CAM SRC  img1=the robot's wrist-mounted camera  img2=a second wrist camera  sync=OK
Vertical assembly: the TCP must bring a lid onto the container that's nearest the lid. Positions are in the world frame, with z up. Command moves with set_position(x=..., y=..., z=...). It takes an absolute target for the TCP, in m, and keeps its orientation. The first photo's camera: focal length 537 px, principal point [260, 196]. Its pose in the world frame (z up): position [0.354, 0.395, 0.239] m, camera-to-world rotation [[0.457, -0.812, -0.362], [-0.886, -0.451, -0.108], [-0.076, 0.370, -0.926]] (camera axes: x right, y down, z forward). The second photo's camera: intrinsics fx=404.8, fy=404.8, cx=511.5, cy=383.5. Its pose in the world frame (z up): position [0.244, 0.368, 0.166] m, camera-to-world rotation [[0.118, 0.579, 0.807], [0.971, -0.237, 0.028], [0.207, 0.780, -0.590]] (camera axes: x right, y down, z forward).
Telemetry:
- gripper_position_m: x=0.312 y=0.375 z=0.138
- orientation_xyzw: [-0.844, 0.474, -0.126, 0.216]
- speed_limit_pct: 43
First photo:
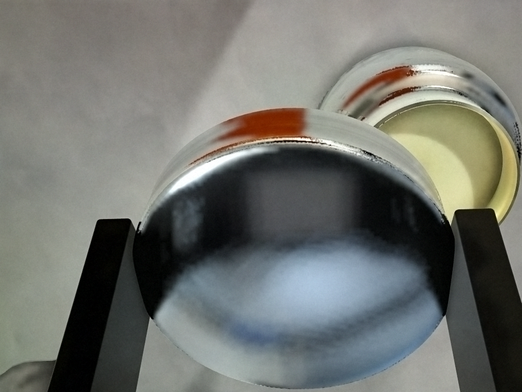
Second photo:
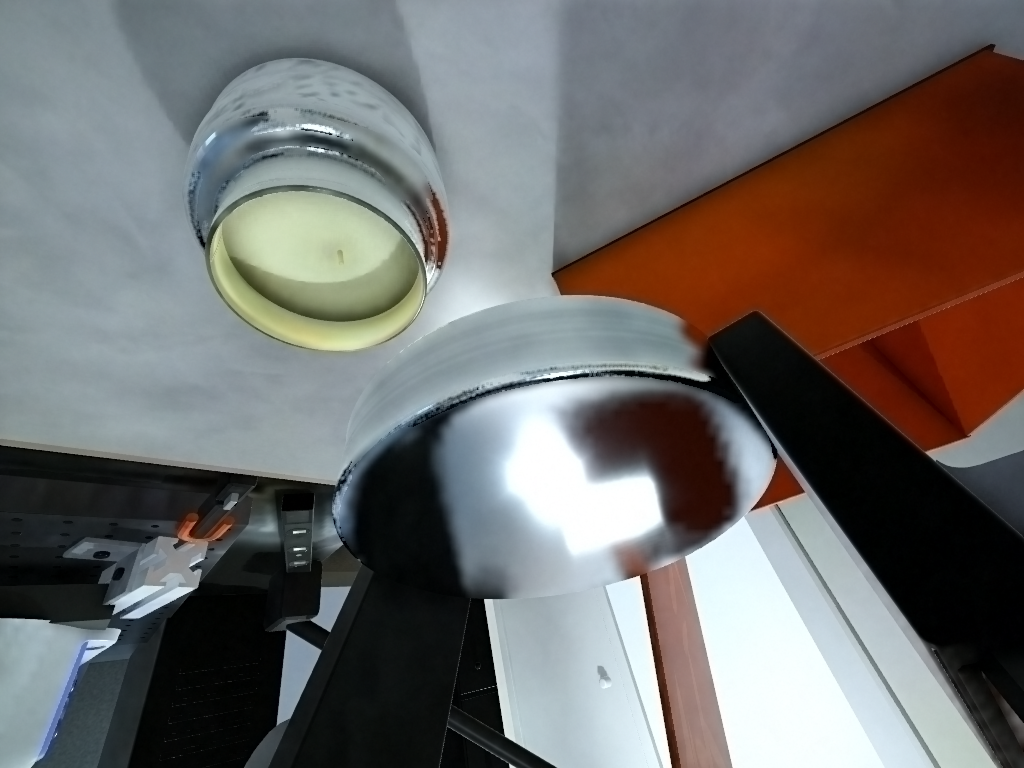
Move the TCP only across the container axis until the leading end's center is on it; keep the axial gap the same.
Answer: set_position(x=0.322, y=0.328, z=0.138)
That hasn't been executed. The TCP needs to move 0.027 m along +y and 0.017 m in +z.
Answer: set_position(x=0.312, y=0.402, z=0.155)
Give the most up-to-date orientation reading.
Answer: [-0.844, 0.474, -0.126, 0.216]
